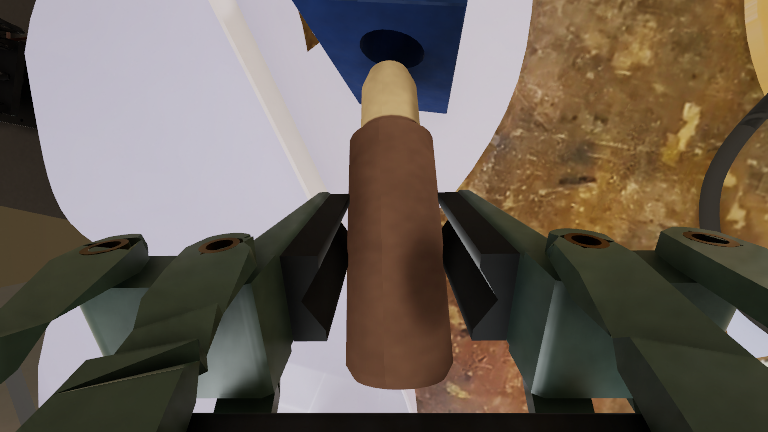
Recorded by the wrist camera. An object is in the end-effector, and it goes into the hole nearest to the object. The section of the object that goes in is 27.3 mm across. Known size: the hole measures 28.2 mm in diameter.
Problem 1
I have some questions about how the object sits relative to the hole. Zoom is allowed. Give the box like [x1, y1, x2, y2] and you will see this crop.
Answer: [180, 0, 540, 360]
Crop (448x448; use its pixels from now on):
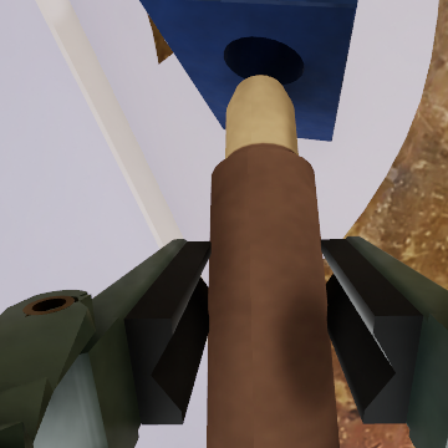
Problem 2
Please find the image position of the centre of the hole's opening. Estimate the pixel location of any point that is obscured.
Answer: [263, 63]
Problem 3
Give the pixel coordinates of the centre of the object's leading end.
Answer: [259, 93]
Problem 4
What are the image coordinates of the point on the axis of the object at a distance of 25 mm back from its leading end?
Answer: [261, 154]
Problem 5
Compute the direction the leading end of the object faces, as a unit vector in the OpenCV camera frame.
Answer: [-0.03, -0.96, 0.27]
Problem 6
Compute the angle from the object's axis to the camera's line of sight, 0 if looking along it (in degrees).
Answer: 47
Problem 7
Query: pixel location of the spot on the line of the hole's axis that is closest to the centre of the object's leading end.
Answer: [259, 88]
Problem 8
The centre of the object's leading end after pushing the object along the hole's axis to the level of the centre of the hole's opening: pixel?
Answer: [263, 69]
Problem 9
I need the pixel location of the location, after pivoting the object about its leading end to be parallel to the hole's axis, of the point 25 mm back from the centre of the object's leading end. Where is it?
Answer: [247, 163]
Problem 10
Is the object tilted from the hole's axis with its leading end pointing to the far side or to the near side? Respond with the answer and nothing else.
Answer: far side
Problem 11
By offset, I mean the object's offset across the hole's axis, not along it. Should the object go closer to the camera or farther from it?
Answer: Closer
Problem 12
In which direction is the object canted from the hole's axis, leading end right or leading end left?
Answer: left
